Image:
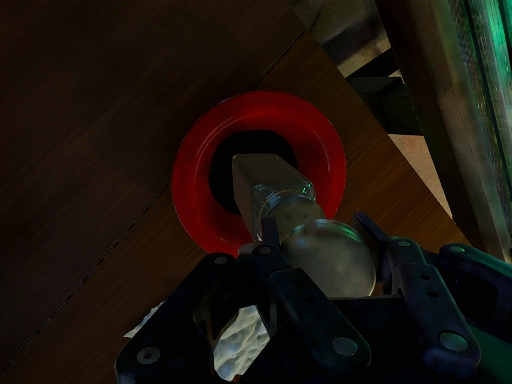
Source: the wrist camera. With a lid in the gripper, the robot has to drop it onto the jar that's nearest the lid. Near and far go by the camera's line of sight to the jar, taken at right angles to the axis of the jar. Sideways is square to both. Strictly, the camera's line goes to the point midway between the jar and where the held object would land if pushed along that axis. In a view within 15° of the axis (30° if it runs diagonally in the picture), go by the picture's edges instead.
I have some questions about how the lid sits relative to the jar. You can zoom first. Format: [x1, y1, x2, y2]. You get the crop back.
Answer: [210, 140, 420, 350]
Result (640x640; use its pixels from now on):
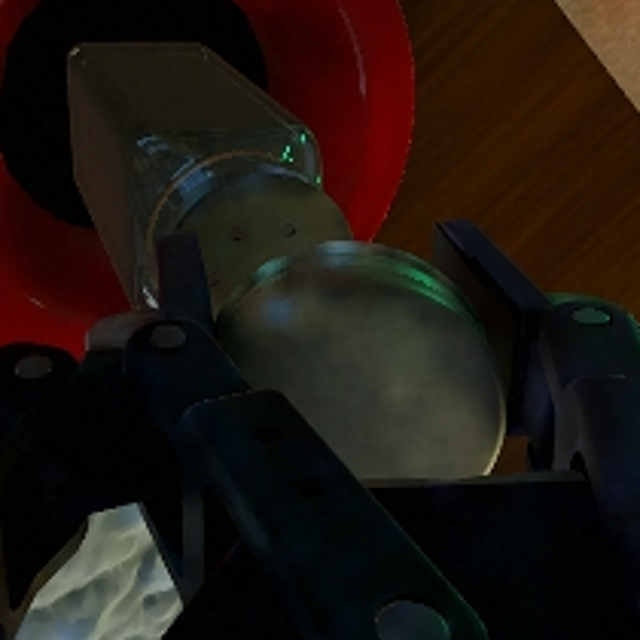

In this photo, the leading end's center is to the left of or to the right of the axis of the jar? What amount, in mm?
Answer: 0.3 mm left

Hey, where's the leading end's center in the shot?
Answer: [346, 374]

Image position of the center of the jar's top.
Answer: [263, 276]

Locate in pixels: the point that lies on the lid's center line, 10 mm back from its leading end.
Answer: [361, 411]

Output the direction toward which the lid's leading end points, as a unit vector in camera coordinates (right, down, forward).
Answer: [0.00, -0.32, 0.95]

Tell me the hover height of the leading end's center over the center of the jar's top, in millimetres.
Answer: 36.0

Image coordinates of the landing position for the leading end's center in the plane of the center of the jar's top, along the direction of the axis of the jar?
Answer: [261, 277]
